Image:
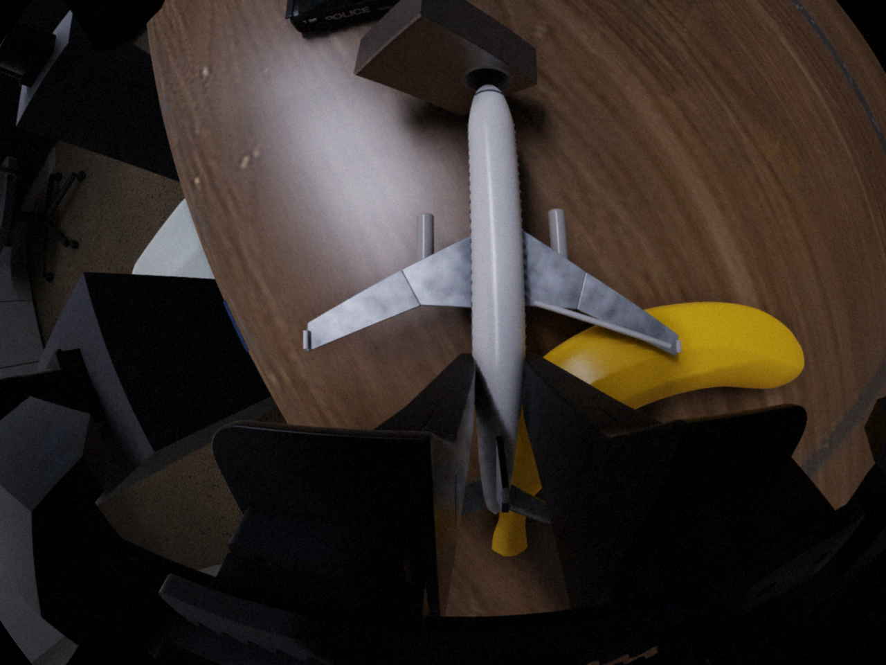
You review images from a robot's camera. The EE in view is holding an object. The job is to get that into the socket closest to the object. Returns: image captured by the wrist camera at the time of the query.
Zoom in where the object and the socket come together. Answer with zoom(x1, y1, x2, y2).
zoom(370, 30, 580, 240)
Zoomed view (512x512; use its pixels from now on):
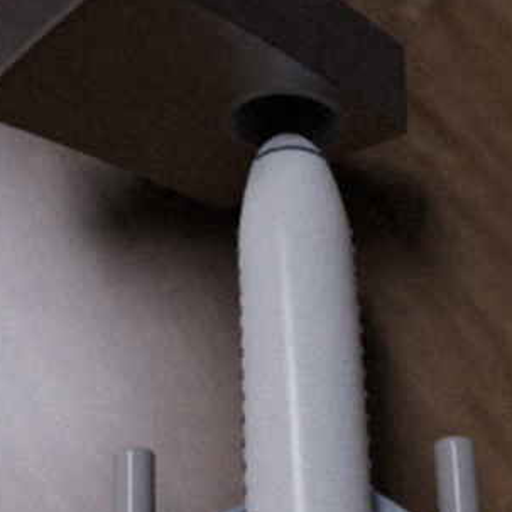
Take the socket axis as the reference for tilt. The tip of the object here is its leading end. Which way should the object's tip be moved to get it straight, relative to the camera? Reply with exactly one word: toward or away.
toward
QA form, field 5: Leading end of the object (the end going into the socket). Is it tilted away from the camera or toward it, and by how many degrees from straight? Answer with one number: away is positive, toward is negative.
6°
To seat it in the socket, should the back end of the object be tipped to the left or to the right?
left
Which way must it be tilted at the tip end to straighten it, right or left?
right
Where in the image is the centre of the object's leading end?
[287, 138]
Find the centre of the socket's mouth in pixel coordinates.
[286, 124]
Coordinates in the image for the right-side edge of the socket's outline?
[341, 128]
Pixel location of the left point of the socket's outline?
[231, 122]
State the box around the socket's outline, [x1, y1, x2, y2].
[231, 94, 341, 152]
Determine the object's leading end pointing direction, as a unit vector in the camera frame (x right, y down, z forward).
[-0.01, -1.00, 0.02]
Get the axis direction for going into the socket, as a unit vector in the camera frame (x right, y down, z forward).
[0.06, -0.99, -0.09]
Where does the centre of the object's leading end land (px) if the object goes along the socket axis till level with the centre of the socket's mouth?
[287, 125]
